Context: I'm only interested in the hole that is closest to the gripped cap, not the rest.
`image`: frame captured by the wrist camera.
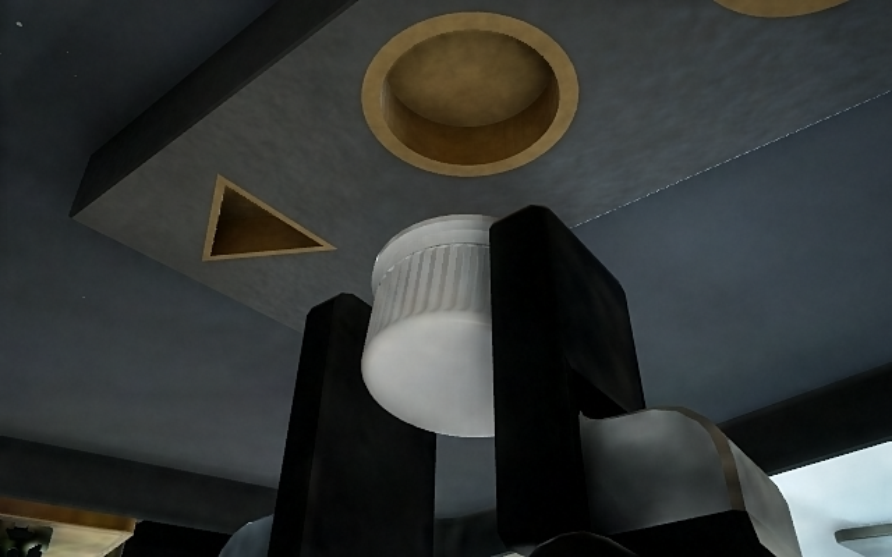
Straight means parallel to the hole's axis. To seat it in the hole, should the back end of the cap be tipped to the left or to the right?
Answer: right
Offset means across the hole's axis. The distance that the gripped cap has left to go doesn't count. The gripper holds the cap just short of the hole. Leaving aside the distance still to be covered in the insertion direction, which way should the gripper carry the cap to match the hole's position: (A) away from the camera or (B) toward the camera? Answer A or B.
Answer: A
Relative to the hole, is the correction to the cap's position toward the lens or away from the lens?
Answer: Away from the lens
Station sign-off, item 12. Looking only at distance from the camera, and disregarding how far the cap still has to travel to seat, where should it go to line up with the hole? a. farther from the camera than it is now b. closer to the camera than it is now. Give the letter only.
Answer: a
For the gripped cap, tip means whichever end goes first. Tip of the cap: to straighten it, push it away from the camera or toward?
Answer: Toward
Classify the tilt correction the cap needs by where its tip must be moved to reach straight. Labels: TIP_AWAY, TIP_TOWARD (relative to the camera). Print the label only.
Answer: TIP_TOWARD
